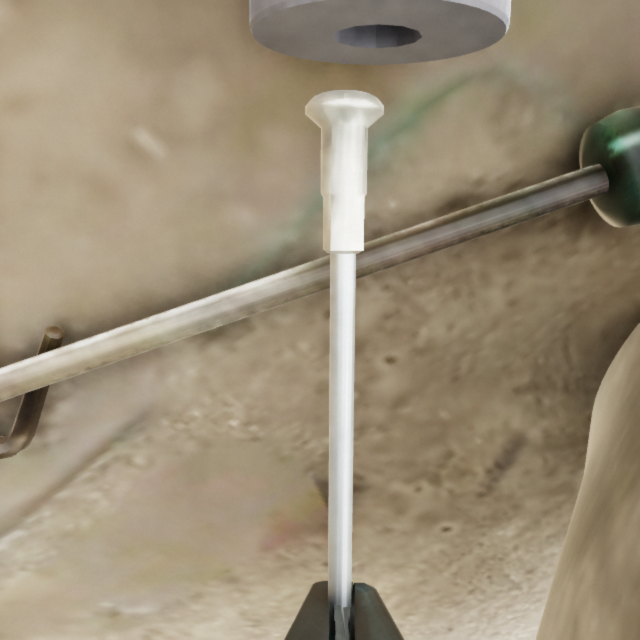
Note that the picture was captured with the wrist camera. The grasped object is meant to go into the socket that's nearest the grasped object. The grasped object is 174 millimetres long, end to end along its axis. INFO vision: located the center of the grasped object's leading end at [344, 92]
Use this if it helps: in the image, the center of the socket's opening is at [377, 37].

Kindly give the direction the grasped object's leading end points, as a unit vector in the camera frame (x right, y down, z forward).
[0.00, -0.99, -0.16]

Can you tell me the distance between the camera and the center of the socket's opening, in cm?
8.3 cm

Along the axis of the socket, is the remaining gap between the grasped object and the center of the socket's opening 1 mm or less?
No

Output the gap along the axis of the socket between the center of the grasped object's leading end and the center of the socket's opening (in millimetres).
6.9 mm

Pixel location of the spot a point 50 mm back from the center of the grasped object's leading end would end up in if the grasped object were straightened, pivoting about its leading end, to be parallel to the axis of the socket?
[337, 494]

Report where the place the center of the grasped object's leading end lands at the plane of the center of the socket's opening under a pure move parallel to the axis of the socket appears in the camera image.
[345, 29]

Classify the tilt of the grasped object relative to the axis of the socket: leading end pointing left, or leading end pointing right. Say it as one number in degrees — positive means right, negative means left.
-1

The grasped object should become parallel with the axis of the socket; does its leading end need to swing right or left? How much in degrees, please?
Right, 1°

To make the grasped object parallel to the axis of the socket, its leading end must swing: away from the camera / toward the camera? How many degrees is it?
Toward, 1°

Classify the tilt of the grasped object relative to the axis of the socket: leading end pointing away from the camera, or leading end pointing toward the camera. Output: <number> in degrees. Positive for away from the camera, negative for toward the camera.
1

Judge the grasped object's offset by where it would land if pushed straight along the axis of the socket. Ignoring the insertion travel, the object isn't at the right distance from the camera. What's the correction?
Move it farther from the camera.

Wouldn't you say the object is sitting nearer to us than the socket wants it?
Yes

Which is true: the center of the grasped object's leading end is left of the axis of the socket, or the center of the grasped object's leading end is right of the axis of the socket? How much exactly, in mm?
Left, 3.7 mm

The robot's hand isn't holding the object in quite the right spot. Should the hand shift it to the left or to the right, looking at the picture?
It should shift it to the right.
